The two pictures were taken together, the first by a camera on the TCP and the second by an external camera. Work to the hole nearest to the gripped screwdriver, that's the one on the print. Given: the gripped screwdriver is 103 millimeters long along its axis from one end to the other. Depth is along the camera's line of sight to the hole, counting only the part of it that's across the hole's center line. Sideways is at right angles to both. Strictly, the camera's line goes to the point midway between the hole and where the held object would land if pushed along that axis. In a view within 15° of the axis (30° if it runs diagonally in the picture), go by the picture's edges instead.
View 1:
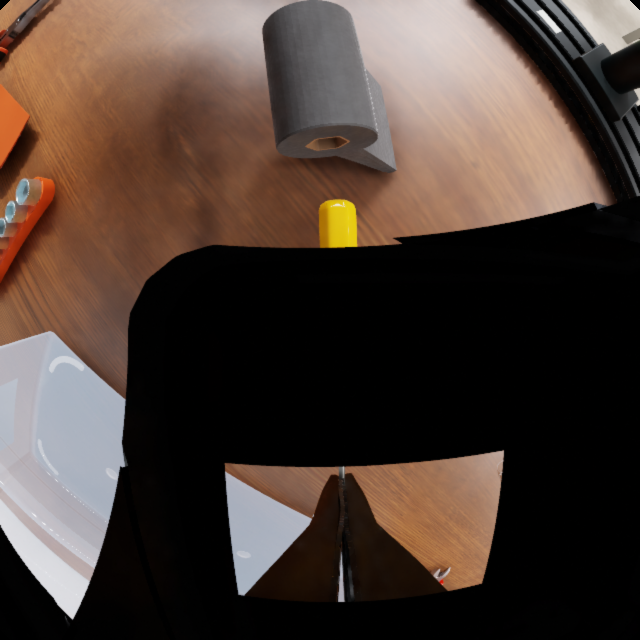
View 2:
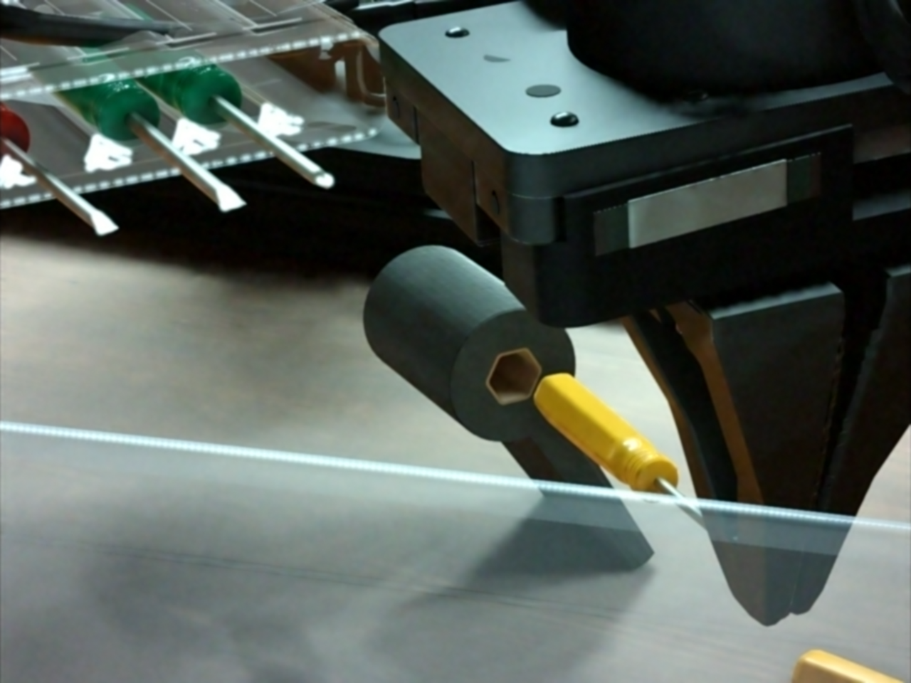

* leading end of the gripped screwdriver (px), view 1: [337, 200]
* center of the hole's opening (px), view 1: [327, 143]
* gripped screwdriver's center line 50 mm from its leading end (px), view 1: [341, 377]
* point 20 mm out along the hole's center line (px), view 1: [337, 210]
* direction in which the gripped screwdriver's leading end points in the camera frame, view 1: [-0.03, -0.98, -0.20]
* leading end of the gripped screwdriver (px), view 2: [553, 393]
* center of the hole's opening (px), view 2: [514, 376]
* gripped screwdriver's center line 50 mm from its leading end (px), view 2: [653, 477]
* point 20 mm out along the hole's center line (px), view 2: [558, 409]
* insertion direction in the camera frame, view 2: [-0.42, -0.32, 0.85]
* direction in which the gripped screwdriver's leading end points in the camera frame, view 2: [-0.33, -0.29, 0.90]
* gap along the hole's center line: 0.017 m
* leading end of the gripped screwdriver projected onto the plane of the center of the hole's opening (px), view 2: [514, 364]
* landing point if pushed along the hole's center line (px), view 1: [328, 140]
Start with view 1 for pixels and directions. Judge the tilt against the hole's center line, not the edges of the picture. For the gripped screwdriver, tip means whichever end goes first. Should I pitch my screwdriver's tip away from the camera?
No.
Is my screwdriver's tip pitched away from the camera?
Yes.
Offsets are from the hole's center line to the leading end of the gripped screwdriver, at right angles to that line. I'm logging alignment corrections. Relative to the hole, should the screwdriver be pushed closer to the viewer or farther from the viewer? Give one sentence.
It should be pushed farther from the viewer.
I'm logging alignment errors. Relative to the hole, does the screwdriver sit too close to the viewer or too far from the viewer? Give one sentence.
It sits too close to the viewer.
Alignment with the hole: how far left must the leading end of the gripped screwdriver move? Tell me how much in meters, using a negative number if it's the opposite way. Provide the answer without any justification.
0.000
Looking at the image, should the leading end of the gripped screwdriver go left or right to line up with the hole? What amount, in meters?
0.000 m
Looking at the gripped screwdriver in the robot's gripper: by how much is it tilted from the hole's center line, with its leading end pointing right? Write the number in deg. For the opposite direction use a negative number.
6
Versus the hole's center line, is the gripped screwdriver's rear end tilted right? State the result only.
no
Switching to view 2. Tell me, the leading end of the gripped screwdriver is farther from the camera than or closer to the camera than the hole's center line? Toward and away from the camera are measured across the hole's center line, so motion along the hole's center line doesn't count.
closer
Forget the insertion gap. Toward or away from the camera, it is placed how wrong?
Too much toward the camera
